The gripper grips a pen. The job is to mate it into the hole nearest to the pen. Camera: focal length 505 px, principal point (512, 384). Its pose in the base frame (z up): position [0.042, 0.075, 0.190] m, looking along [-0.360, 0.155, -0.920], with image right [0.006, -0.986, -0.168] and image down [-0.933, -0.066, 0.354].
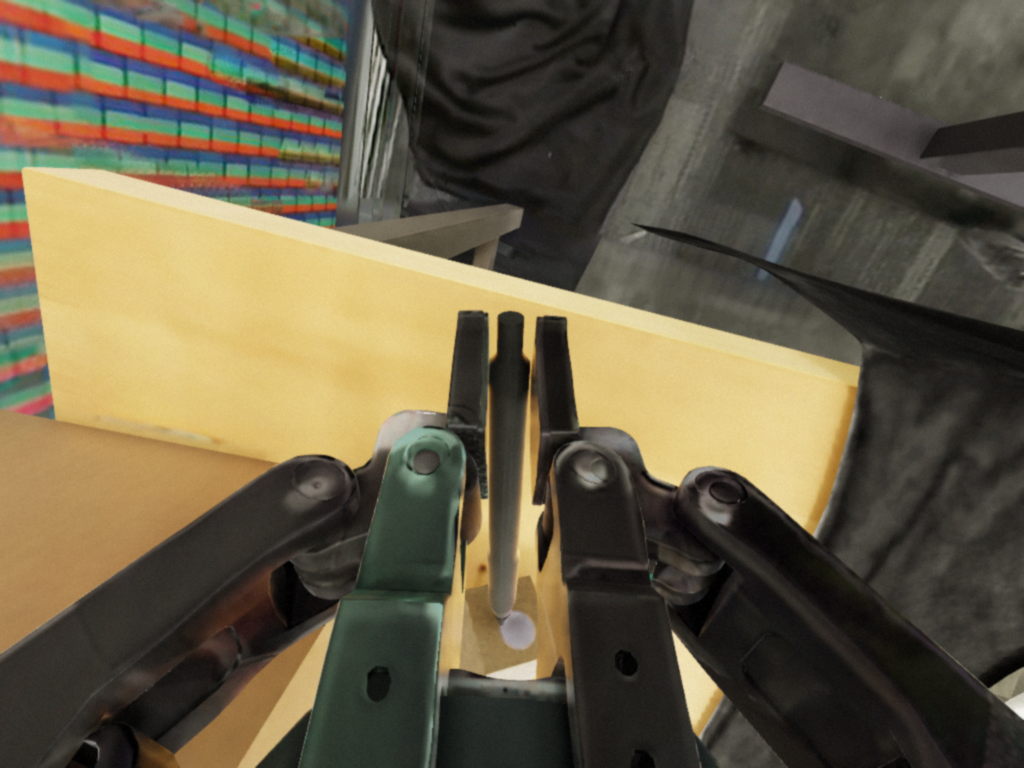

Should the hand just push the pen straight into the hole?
Not yet. Swing the pen's tail end 16° to the right and 5° toward the bottom of the picture, pivoting on its leading end. Shift the pen 8 mm to the right. Then push it straight in.

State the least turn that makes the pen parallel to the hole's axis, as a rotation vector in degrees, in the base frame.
[5, -2, -16]

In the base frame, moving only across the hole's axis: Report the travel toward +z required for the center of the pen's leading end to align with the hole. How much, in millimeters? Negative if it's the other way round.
-2

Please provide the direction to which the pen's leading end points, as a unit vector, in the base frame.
[-0.95, 0.07, -0.29]

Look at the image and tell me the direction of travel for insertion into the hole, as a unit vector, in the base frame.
[-0.89, 0.35, -0.30]

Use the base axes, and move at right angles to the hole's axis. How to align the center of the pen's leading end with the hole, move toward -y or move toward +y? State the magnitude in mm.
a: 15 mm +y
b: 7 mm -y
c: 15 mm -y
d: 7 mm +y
b

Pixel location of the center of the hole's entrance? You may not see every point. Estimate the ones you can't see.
(517, 629)

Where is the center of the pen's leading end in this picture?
(501, 623)

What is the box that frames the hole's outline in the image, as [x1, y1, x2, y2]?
[500, 612, 533, 647]

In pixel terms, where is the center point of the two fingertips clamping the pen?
(514, 353)

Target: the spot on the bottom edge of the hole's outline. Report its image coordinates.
(517, 647)

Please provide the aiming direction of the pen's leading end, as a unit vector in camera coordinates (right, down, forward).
[-0.03, 0.78, 0.62]

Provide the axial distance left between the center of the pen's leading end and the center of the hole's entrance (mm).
3

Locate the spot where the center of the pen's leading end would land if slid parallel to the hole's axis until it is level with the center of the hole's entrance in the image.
(499, 626)
